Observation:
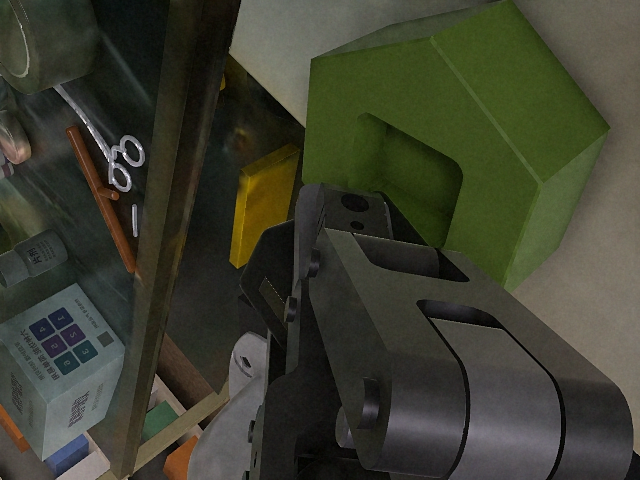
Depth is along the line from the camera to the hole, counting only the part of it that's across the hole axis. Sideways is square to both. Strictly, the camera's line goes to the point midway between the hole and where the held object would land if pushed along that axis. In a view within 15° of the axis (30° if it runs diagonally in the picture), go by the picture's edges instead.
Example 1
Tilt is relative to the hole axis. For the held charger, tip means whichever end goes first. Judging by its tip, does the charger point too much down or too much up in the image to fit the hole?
down
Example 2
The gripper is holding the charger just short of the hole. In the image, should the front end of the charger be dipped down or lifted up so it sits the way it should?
up
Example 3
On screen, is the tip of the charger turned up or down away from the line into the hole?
down
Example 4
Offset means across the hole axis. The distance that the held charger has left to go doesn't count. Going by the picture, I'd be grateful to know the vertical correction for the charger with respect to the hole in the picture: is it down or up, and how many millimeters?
Up, 14.2 mm
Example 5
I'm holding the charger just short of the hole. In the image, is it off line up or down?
down
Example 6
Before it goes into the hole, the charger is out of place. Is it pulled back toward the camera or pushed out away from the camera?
Pushed out
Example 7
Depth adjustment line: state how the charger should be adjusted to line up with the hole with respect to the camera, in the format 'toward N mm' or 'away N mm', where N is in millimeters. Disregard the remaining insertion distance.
toward 9.3 mm
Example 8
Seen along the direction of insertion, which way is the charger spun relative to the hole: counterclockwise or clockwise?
It's spun clockwise.
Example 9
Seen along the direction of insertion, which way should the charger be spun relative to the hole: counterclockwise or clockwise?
It should be spun counterclockwise.
